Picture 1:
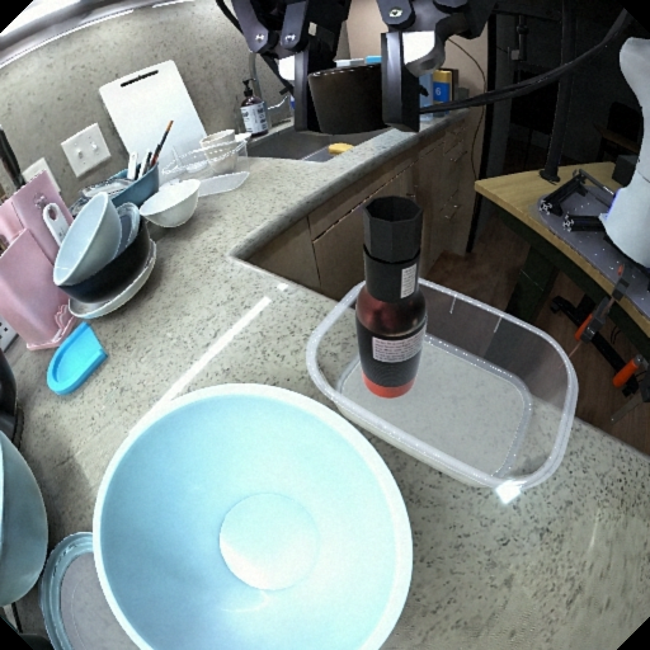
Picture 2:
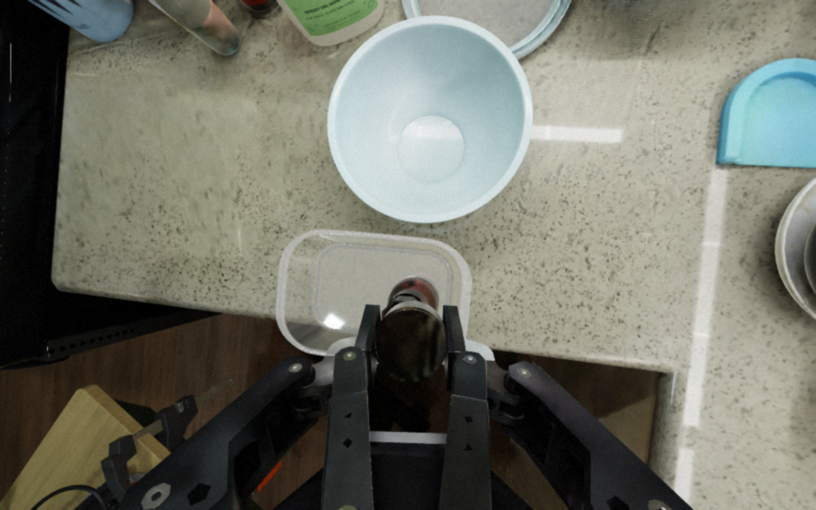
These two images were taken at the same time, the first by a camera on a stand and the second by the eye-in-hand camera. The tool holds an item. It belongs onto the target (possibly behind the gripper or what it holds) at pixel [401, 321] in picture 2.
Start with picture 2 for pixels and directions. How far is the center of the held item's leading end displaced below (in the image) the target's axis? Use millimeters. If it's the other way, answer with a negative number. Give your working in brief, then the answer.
Leading end at (412, 333), target at (401, 321)
Gap along the axis ≈ 40.9 mm
Pushed straight on, it lands at (419, 317)
Its miss has a component of 4.5 px up in the image
Scale that way ≈ 1.52 px/mm
Offset = 4.5 / 1.52 = 3.0 mm
Answer: -3.0
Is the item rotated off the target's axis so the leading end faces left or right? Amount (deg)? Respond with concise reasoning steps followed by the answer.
Leading end at (412, 333)
20 mm back along its center line: (410, 342)
If it were straight, that would be at (407, 344)
The difference has a component of 3.5 px right
At about 2.15 px/mm, that's 3.5 / 2.15 = 1.6 mm
Its tail end leans asin(1.6 / 20) = 5° that way, so its leading end points left
Answer: left, 5 degrees
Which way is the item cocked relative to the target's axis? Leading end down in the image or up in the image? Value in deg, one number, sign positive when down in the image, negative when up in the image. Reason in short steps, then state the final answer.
Leading end at (412, 333)
20 mm back along its center line: (410, 342)
If it were straight, that would be at (407, 344)
The difference has a component of 1.8 px up in the image
At about 2.16 px/mm, that's 1.8 / 2.16 = 0.8 mm
Its tail end leans asin(0.8 / 20) = 2° that way, so its leading end points down in the image
Answer: +2
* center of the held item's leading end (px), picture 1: (361, 123)
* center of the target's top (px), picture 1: (392, 208)
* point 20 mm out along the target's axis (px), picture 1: (392, 169)
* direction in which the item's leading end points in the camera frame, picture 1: [0.22, 0.63, 0.75]
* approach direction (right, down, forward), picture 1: [0.13, 0.63, 0.76]
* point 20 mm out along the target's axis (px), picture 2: (396, 328)
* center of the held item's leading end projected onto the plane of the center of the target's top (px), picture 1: (367, 206)
